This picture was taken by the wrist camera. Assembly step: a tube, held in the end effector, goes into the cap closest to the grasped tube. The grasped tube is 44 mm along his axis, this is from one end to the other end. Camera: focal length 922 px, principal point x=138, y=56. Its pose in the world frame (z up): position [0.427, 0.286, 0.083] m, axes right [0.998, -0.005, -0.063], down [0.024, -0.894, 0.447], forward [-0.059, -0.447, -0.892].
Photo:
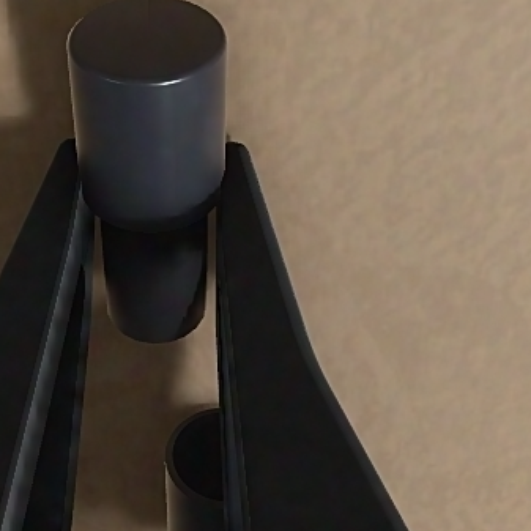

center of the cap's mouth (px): x=225, y=454
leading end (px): x=156, y=302
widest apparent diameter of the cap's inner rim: 108 px
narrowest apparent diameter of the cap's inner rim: 89 px
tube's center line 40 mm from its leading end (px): x=148, y=61
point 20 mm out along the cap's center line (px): x=226, y=350
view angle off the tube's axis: 40 degrees
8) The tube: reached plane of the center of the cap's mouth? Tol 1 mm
no
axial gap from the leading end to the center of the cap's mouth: 25 mm
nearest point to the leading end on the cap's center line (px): x=226, y=320
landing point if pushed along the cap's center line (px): x=162, y=434
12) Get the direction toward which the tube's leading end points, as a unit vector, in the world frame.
[0.02, -0.99, -0.14]
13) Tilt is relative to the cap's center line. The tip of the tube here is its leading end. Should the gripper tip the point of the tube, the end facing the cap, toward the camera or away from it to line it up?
Toward the camera
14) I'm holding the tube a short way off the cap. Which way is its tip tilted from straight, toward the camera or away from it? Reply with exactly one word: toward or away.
away
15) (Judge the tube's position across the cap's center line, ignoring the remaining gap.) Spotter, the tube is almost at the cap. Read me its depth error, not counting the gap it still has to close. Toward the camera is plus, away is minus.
-4 mm
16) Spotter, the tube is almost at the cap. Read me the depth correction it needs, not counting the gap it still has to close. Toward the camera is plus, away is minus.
+4 mm
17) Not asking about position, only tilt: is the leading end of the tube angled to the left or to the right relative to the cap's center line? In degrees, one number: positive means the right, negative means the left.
-1
